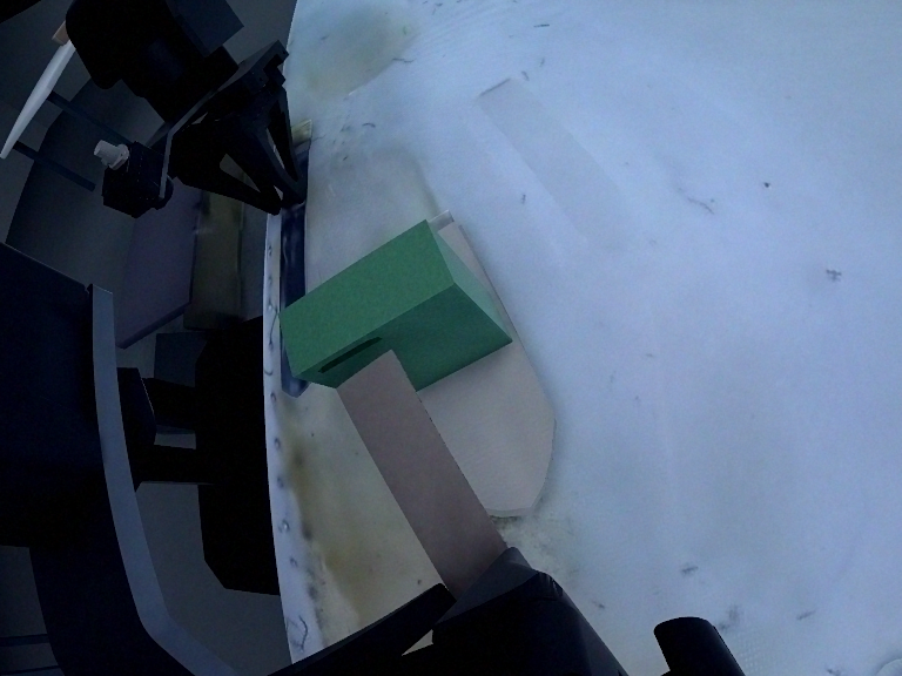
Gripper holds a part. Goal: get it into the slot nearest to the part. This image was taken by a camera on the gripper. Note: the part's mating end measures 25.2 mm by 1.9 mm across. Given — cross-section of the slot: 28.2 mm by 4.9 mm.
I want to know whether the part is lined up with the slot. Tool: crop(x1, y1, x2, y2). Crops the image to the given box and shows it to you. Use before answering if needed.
crop(220, 240, 610, 630)
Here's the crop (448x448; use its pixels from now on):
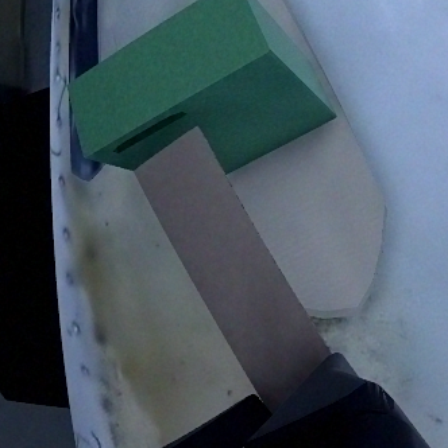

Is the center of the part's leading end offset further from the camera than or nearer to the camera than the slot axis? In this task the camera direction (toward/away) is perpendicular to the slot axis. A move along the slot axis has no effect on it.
nearer

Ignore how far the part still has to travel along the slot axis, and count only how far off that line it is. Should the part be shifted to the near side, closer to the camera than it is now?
No

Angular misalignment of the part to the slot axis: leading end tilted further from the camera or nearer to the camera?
nearer

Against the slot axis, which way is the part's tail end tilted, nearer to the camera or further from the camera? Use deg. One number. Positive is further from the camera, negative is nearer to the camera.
2

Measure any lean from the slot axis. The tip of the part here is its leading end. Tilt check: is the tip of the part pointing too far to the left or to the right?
left

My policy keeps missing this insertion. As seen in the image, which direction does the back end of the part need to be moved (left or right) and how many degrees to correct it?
Left, 9 degrees

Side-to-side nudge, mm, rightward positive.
-3.5 mm

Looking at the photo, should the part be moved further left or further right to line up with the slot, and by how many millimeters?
Further left, 3.5 mm
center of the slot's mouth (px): (147, 132)
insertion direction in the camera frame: [-0.36, -0.85, 0.38]
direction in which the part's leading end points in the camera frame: [-0.50, -0.81, 0.30]
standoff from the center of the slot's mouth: 9.8 mm
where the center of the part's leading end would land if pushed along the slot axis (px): (155, 121)
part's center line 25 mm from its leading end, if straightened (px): (191, 226)
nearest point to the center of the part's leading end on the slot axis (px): (156, 160)
